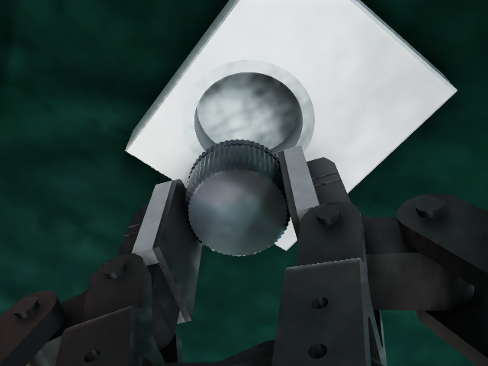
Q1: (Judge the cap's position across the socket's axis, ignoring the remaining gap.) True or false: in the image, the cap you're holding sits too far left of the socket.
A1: True
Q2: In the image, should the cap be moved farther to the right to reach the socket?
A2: Yes
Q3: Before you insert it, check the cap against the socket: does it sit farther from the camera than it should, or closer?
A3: Farther
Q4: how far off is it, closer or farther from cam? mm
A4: farther, 19 mm
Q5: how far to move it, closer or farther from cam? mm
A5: closer, 19 mm
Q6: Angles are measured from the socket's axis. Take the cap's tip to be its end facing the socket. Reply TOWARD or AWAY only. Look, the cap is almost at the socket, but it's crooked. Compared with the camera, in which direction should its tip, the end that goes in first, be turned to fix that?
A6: TOWARD
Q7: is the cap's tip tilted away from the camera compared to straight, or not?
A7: yes
